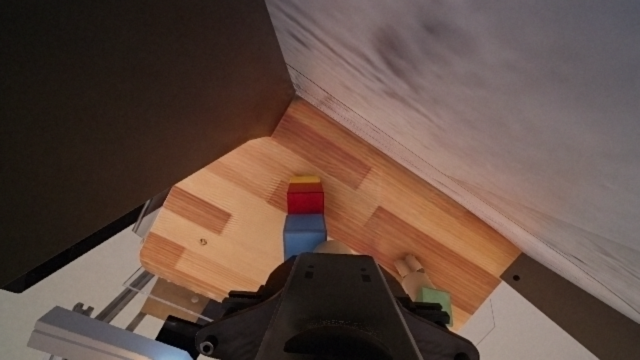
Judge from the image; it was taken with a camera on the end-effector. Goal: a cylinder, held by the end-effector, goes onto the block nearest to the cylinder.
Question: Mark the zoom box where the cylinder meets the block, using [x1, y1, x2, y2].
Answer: [260, 180, 410, 330]
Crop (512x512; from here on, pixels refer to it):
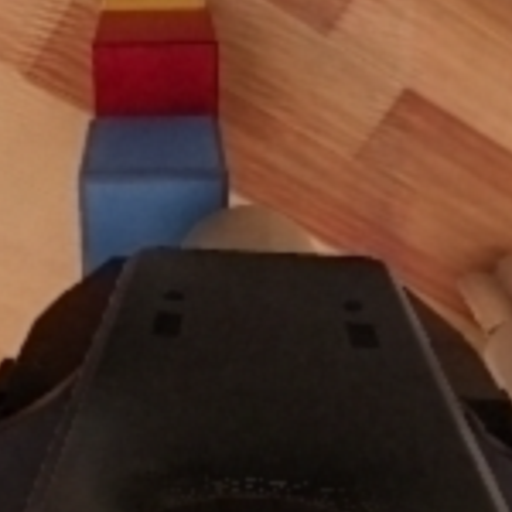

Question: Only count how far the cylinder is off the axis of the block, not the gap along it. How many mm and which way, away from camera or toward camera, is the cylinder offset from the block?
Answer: 7.9 mm away from the camera.

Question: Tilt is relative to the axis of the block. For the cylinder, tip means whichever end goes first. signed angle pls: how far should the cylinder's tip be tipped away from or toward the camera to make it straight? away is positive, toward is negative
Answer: -12°

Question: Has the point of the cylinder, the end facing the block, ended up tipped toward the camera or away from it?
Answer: Away from it
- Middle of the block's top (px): (154, 239)
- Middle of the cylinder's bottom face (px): (247, 274)
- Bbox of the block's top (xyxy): [76, 171, 229, 304]
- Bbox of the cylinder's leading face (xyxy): [175, 203, 320, 345]
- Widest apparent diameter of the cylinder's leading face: 146 px
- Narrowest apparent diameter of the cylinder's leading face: 141 px
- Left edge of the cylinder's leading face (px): (175, 280)
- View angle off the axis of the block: 32°
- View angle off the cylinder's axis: 23°
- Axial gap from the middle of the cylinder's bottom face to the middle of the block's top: 4.0 mm
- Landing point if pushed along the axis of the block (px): (245, 263)
